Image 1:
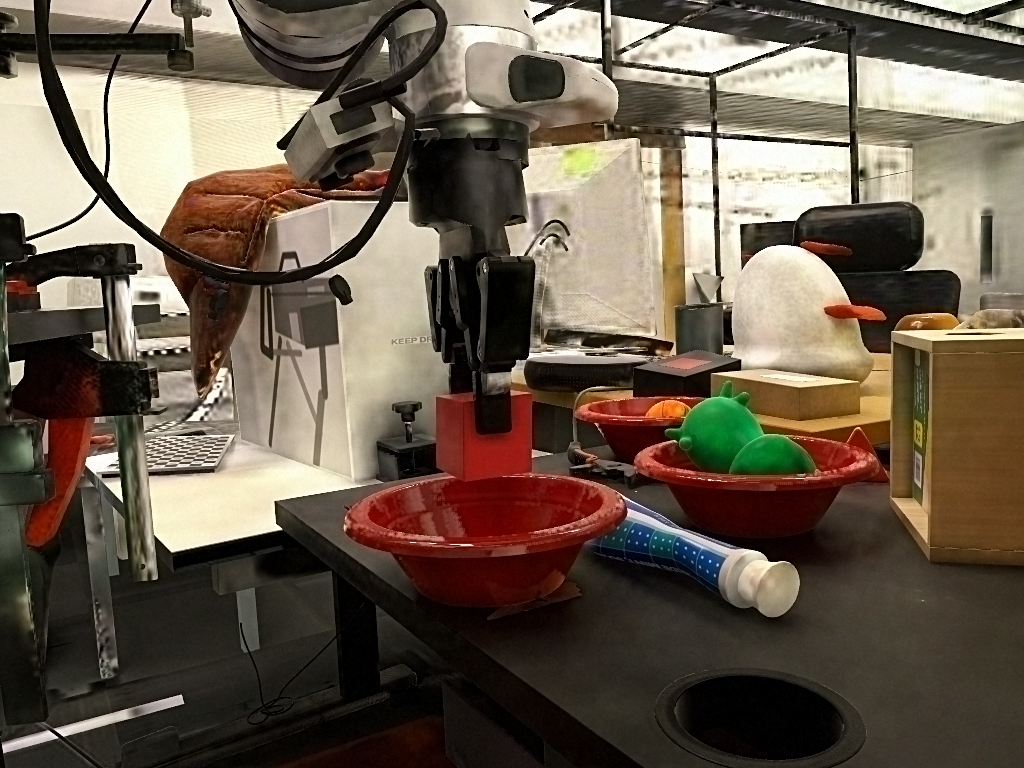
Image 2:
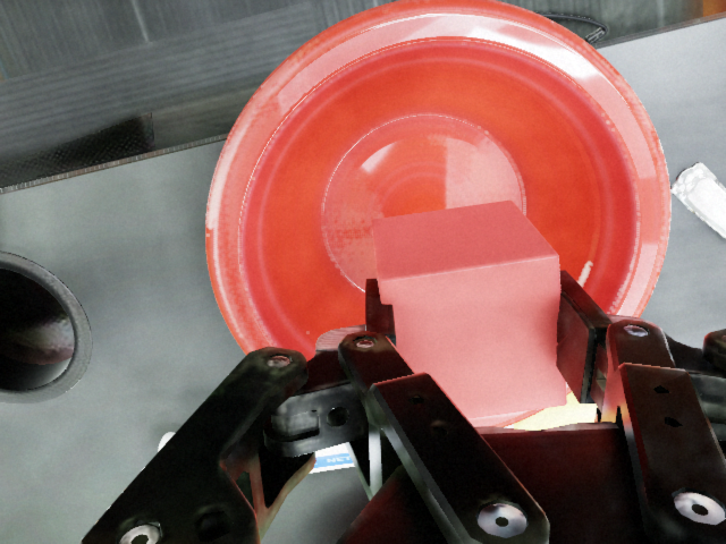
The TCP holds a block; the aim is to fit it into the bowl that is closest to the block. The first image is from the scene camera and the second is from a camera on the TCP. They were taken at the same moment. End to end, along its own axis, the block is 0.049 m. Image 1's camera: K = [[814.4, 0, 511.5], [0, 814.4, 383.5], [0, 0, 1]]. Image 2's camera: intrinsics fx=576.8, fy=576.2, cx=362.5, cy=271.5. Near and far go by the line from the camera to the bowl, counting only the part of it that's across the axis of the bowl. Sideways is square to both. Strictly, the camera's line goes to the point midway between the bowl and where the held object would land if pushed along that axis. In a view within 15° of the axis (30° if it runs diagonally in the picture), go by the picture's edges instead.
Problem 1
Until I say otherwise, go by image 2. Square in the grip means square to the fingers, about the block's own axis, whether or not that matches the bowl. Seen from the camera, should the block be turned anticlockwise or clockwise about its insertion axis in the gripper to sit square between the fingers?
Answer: Clockwise

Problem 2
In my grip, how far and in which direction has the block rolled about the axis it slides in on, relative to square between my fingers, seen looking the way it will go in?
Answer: 6° counterclockwise

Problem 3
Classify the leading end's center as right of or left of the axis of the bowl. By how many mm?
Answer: 1 mm right

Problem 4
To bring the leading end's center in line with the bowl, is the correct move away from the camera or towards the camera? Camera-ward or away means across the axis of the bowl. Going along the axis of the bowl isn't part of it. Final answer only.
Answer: Away

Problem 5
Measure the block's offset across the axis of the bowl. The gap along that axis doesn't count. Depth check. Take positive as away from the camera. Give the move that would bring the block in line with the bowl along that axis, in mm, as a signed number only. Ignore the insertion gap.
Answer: +1

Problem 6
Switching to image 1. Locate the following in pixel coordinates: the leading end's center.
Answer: (483, 470)

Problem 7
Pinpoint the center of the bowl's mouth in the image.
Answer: (486, 502)

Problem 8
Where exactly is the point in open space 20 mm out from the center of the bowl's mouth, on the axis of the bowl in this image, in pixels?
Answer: (485, 470)

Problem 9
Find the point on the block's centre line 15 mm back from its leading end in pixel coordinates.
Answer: (482, 446)

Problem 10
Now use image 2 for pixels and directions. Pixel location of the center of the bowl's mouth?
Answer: (439, 255)

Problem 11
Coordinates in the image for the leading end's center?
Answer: (449, 272)

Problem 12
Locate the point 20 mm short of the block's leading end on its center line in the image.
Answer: (459, 297)

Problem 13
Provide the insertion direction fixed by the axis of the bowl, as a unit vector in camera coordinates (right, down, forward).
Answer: [-0.02, -0.37, 0.93]

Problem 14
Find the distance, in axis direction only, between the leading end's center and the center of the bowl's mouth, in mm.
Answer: 21

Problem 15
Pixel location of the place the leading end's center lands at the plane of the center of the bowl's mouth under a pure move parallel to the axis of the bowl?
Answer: (440, 252)

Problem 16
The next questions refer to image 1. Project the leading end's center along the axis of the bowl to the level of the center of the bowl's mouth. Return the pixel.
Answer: (484, 502)

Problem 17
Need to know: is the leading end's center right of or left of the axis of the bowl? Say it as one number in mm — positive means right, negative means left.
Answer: -1
